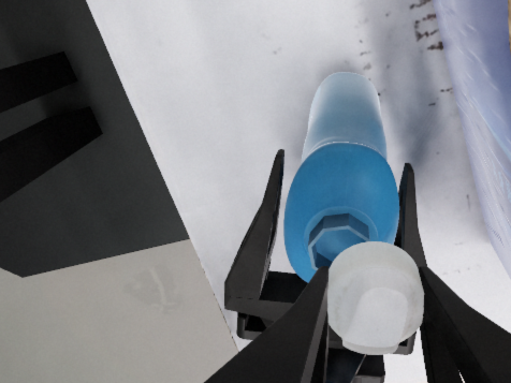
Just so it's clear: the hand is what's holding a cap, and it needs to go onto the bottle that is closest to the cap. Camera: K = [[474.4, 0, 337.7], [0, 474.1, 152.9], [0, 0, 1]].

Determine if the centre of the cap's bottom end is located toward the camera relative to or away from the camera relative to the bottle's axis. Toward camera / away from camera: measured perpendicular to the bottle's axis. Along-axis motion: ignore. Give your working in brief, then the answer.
Leading end at (373, 280), bottle at (340, 253)
Gap along the axis ≈ 26.8 mm
Pushed straight on, it lands at (370, 239)
Its miss has a component of 14.0 px toward the camera
Scale that way ≈ 2.16 px/mm
Offset = 14.0 / 2.16 = 6.5 mm
Answer: toward
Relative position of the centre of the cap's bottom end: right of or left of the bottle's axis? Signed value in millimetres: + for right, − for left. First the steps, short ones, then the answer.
Leading end at (373, 280), bottle at (340, 253)
Gap along the axis ≈ 26.8 mm
Pushed straight on, it lands at (370, 239)
Its miss has a component of 30.1 px right
Scale that way ≈ 2.51 px/mm
Offset = 30.1 / 2.51 = 12.0 mm
Answer: +12.0
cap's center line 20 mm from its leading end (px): (376, 322)
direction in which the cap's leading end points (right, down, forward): [0.02, -0.38, 0.93]
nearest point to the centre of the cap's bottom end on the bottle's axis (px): (338, 297)
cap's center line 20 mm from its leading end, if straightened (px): (376, 321)
